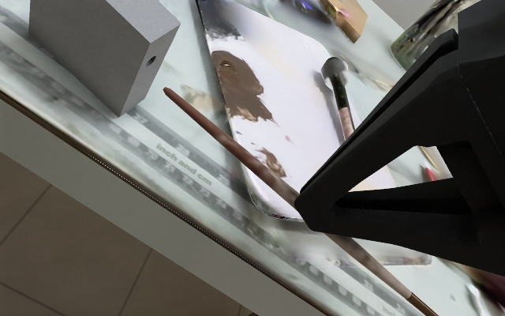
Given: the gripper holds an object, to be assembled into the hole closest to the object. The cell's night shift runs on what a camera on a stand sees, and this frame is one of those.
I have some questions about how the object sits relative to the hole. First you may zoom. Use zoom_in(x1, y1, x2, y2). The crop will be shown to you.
zoom_in(80, 20, 220, 160)
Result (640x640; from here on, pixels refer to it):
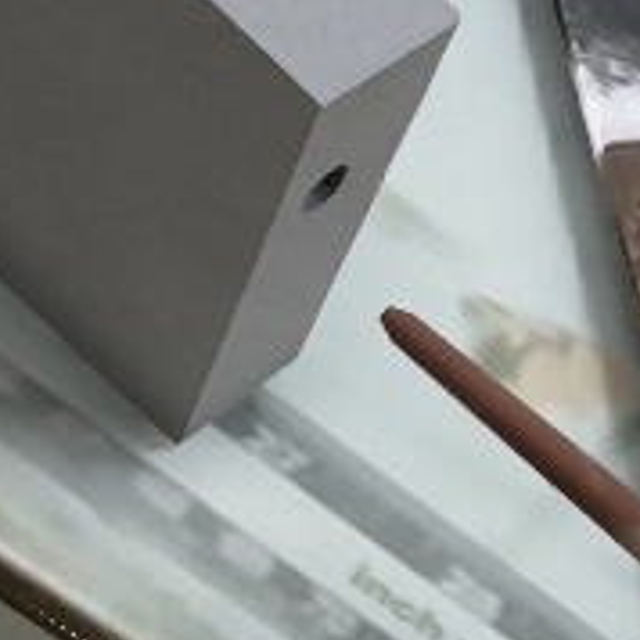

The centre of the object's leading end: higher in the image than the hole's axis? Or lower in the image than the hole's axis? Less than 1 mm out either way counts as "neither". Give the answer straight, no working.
Lower

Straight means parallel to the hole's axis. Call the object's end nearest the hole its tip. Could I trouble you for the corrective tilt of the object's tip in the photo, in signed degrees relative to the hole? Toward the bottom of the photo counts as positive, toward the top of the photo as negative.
-3°

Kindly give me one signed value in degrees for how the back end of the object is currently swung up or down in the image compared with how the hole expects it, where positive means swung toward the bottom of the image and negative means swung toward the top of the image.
-3°

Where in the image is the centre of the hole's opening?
(324, 189)

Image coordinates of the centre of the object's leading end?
(384, 313)

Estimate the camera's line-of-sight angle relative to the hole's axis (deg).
75°

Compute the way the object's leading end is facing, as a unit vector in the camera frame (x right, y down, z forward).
[-0.76, -0.65, -0.02]

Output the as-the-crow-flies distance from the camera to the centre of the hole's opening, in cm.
17.6 cm

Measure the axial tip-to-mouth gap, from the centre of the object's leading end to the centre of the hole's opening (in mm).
12.0 mm

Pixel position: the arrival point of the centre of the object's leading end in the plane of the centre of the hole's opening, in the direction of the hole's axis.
(282, 215)

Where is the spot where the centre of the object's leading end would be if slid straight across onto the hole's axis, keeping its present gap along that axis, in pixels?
(424, 284)
